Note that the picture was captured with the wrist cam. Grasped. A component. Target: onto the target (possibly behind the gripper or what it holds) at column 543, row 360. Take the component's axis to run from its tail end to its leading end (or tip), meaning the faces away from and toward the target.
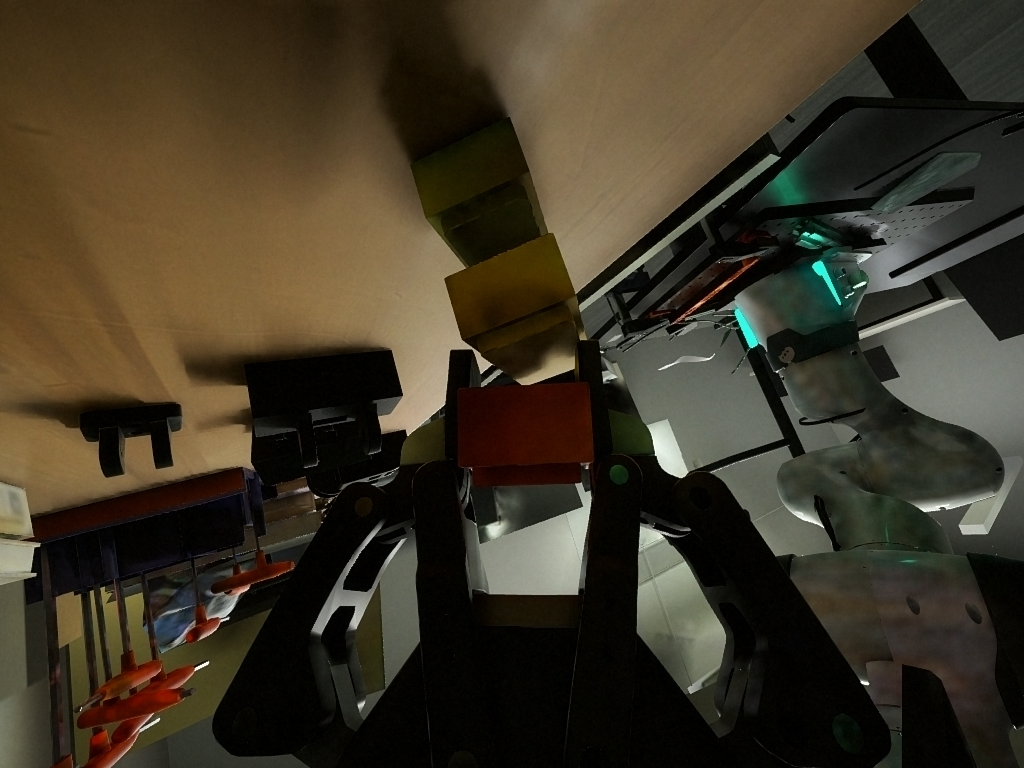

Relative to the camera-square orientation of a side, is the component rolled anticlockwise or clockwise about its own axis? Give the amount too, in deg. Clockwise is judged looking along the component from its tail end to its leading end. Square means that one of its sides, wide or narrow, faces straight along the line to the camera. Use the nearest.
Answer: Anticlockwise, 1°

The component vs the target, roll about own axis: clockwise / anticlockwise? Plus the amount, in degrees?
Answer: Clockwise, 11°

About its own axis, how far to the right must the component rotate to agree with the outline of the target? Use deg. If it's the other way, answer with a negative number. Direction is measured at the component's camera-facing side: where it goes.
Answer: -11

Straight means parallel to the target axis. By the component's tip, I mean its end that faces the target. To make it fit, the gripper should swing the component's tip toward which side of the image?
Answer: Left

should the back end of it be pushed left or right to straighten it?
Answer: right

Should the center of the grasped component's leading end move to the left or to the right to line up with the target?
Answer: Right

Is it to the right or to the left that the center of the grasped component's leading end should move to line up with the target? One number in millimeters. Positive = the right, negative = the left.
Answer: +9.8

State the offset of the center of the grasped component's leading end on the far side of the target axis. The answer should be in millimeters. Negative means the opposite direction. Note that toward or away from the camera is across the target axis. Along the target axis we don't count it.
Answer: -2.7

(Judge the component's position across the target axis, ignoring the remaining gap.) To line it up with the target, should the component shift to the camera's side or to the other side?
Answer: the other side
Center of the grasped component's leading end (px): (526,406)
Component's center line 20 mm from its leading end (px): (529,471)
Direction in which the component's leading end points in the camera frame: [-0.03, -0.97, 0.22]
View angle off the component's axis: 80°
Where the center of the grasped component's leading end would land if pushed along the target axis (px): (514,368)
